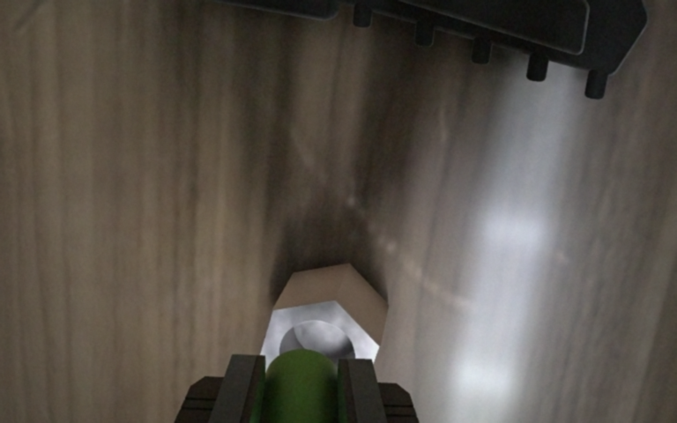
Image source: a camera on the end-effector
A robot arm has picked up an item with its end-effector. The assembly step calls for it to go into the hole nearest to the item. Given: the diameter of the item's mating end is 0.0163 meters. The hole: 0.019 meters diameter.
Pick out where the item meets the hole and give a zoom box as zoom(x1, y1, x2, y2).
zoom(180, 173, 430, 423)
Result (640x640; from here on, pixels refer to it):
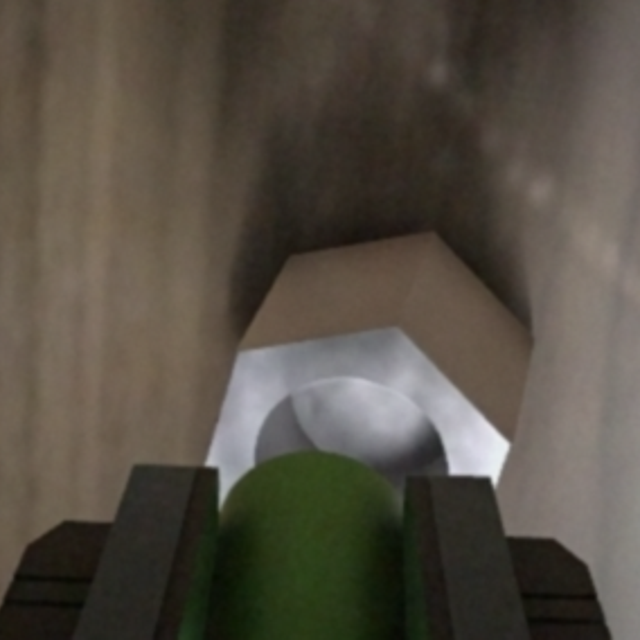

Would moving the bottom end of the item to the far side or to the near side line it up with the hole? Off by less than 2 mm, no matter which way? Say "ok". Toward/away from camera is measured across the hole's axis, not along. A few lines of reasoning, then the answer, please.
Leading end at [313, 528], hole at [351, 468]
Gap along the axis ≈ 20.9 mm
Pushed straight in, it lands at [355, 419]
Its miss has a component of 47.4 px to the near side
Scale that way ≈ 9.35 px/mm
Offset = 47.4 / 9.35 = 5.1 mm
Answer: far side

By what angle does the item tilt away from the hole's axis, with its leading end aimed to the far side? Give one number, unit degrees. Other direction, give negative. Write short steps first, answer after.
Leading end at [313, 528]
10 mm back along its center line: [309, 605]
If it were straight, that would be at [288, 590]
The difference has a component of 8.1 px to the far side
At about 10.85 px/mm, that's 8.1 / 10.85 = 0.7 mm
Its rear end leans asin(0.7 / 10) = 4° that way, so its leading end points to the near side
Answer: -4

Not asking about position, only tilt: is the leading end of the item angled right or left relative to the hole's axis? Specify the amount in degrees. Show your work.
Leading end at [313, 528]
10 mm back along its center line: [309, 605]
If it were straight, that would be at [288, 590]
The difference has a component of 24.1 px right
At about 12.57 px/mm, that's 24.1 / 12.57 = 1.9 mm
Its rear end leans asin(1.9 / 10) = 11° that way, so its leading end points left
Answer: 11 degrees left

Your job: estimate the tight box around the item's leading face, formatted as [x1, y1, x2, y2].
[217, 448, 408, 604]

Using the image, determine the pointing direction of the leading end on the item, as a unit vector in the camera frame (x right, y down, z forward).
[-0.01, -0.41, 0.91]
